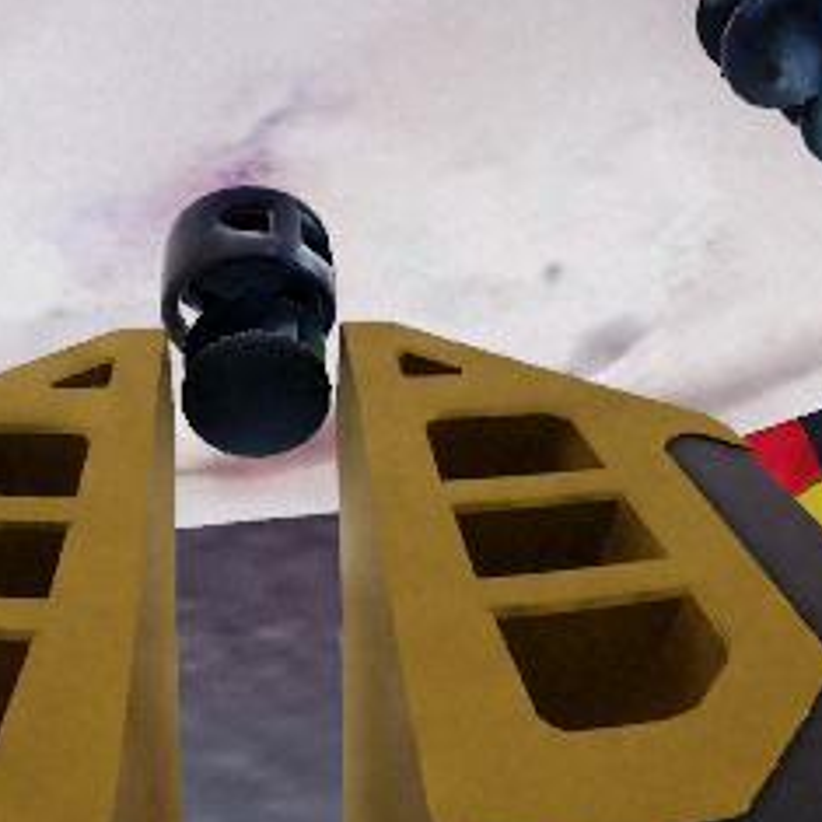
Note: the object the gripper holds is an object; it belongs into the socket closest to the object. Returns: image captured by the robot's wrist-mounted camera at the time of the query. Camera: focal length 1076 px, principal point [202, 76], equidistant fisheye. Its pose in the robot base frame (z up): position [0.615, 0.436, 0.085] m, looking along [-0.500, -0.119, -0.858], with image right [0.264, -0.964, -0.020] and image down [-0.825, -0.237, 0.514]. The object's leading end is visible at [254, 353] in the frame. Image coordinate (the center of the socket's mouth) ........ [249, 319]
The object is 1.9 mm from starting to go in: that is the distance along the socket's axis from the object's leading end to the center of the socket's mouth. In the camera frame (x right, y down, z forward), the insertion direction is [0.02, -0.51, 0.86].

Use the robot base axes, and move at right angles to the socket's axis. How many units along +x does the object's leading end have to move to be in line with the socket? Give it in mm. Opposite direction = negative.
2.3
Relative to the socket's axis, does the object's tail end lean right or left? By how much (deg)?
0 degrees
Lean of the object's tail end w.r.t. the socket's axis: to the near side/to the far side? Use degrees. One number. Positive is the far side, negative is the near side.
-11
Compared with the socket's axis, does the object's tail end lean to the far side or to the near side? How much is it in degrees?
11 degrees to the near side
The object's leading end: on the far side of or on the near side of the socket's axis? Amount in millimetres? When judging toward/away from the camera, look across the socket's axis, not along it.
2.6 mm to the far side
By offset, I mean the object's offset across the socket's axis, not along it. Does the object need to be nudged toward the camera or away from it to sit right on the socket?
Toward it
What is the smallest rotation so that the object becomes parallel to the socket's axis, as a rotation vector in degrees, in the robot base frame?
[3, -11, 0]
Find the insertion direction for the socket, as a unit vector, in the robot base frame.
[0.00, 0.00, -1.00]
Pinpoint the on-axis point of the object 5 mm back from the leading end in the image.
[255, 385]
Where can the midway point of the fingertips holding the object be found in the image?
[254, 357]
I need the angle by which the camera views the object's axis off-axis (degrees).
34
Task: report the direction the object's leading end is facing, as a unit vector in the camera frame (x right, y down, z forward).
[0.02, -0.34, 0.94]
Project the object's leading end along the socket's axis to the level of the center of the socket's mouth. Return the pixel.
[254, 339]
